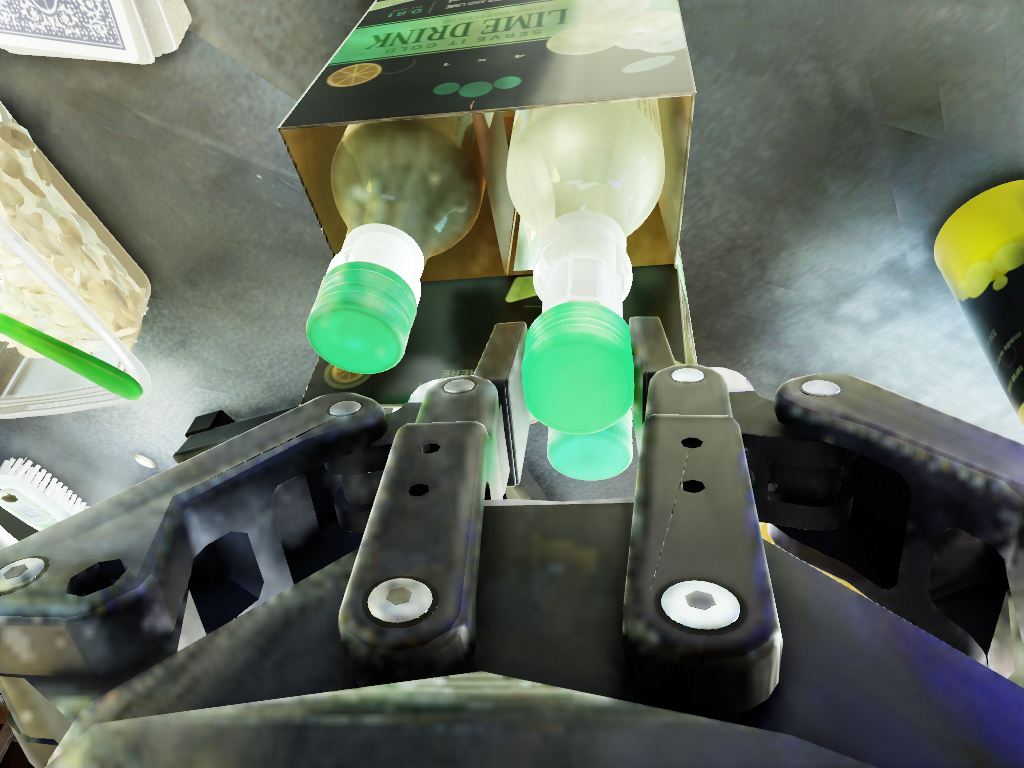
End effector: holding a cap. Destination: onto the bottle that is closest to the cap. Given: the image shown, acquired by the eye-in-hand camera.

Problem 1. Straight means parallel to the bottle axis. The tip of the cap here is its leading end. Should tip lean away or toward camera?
toward
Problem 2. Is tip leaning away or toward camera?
away
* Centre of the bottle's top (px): [581, 326]
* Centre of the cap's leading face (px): [579, 348]
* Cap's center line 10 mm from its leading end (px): [578, 369]
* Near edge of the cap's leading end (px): [580, 298]
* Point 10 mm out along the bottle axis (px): [580, 356]
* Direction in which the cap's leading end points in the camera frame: [0.11, -0.52, 0.85]
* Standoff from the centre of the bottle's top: 7.6 mm
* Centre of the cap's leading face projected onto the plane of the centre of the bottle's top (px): [580, 325]
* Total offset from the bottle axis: 0.3 mm
